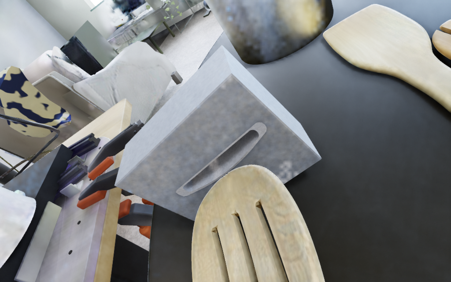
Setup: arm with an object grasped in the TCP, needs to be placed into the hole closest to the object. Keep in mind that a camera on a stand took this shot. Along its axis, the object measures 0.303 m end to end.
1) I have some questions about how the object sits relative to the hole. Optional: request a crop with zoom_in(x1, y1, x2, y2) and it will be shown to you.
zoom_in(80, 2, 360, 282)
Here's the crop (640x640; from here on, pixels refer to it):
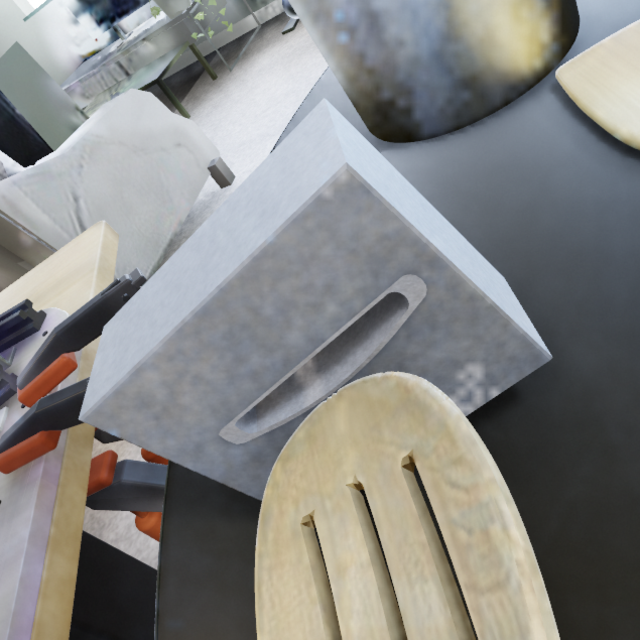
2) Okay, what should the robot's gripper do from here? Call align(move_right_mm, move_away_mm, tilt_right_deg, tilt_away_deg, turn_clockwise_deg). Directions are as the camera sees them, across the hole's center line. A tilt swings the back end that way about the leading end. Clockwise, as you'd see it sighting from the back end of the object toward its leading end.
align(-1.0, 4.5, -3, -3, 0)
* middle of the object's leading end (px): (332, 397)
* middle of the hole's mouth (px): (323, 372)
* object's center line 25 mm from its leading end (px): (355, 492)
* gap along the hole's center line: 12.9 mm
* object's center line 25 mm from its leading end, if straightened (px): (348, 490)
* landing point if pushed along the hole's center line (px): (325, 359)
